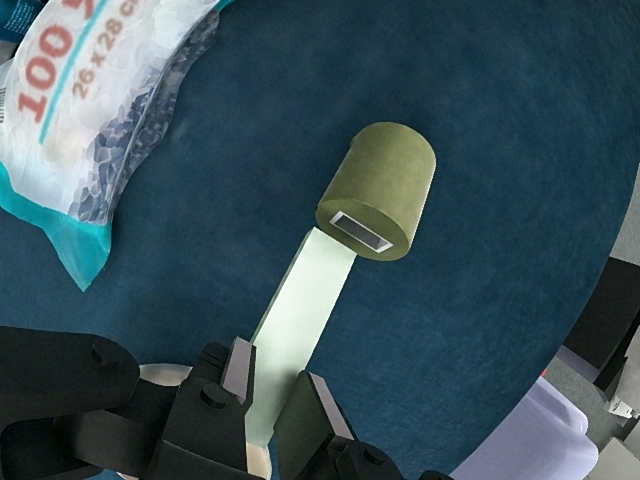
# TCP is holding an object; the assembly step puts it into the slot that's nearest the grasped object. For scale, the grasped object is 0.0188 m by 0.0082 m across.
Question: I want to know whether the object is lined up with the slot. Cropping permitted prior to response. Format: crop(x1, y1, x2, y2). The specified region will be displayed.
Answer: crop(180, 110, 510, 440)
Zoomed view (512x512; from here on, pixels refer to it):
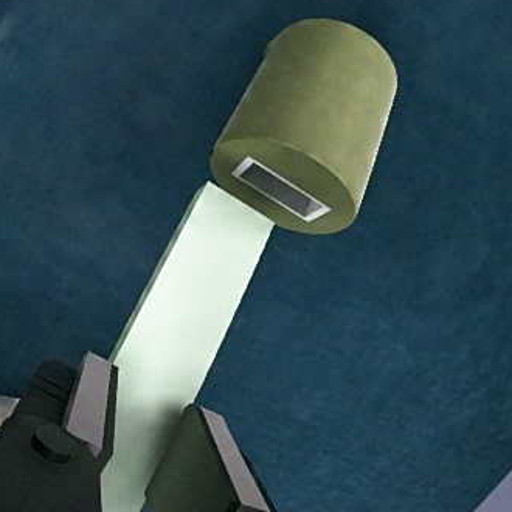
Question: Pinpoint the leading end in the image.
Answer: (235, 206)
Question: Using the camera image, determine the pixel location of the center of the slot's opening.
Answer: (280, 191)
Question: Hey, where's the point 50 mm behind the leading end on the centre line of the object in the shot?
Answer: (140, 400)
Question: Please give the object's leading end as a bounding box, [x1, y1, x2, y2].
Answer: [196, 181, 274, 230]
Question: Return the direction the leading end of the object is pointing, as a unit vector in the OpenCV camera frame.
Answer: [0.41, -0.81, 0.42]
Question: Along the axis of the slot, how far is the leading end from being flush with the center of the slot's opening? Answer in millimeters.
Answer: 8.9 mm
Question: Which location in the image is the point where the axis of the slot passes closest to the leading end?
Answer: (266, 220)
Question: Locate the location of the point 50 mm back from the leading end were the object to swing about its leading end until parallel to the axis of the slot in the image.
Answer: (137, 398)
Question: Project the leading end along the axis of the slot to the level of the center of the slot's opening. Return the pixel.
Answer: (249, 178)
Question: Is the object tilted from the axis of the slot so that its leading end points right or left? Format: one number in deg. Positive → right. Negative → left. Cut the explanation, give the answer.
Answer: -0.9
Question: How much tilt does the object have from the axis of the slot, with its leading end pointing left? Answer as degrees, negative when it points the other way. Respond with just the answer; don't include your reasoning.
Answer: 0.9
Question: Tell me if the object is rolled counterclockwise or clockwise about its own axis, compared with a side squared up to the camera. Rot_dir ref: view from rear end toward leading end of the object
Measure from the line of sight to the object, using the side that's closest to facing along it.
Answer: clockwise
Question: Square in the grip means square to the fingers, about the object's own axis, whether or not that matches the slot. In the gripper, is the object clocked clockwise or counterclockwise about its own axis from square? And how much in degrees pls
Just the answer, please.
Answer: clockwise, 1.5°
